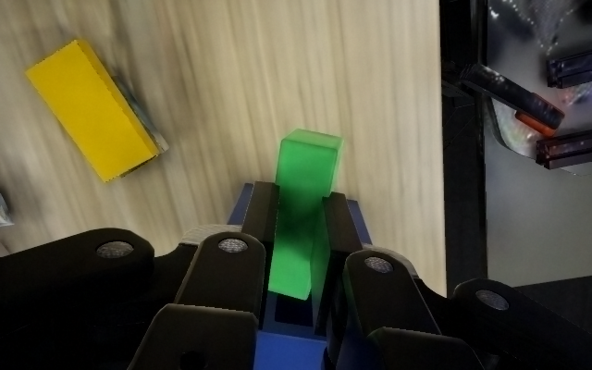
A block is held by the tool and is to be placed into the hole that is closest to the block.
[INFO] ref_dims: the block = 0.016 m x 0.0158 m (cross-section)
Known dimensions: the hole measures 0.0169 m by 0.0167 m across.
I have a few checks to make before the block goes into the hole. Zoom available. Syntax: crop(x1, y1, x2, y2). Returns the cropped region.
crop(150, 60, 410, 320)
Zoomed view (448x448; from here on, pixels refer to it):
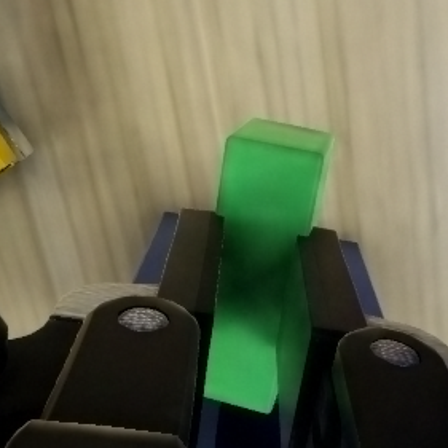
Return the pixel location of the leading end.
[238, 382]
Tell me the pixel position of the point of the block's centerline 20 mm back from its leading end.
[255, 289]
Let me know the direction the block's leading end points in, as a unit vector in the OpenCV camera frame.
[-0.16, 0.93, 0.33]
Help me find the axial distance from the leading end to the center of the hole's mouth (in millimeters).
8.0
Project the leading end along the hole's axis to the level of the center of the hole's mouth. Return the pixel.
[231, 416]
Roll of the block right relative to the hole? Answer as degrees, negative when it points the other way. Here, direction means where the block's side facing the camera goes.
-13
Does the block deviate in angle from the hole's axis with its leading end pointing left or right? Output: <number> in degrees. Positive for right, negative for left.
0
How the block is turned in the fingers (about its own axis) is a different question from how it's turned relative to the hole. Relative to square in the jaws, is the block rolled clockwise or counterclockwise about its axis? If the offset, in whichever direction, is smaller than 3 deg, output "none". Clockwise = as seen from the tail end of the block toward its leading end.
Clockwise
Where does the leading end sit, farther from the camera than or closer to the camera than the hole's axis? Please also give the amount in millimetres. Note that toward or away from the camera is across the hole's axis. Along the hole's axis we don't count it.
1.2 mm farther
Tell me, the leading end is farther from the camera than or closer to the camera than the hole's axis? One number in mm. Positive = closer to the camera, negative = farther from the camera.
-1.2
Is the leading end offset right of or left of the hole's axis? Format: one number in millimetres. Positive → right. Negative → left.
-5.9
